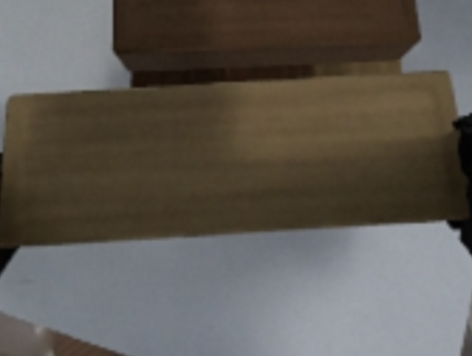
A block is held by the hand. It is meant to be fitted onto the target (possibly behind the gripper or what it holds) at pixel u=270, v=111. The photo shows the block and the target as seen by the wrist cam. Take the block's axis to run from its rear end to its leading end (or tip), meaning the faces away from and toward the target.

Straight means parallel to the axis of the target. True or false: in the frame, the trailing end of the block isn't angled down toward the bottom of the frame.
True
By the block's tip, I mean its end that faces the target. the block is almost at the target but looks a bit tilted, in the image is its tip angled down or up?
its tip is angled down.
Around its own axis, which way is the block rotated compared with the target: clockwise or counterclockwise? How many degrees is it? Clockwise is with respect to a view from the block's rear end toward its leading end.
counterclockwise, 1°
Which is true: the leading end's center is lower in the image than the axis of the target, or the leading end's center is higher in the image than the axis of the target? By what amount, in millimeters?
lower, 16.3 mm
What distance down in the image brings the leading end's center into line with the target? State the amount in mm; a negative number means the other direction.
-16.3
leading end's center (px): (236, 168)
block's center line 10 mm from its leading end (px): (234, 157)
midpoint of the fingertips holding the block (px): (236, 177)
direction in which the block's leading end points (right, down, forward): [0.00, 0.26, 0.97]
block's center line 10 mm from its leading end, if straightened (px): (237, 161)
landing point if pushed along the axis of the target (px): (235, 180)
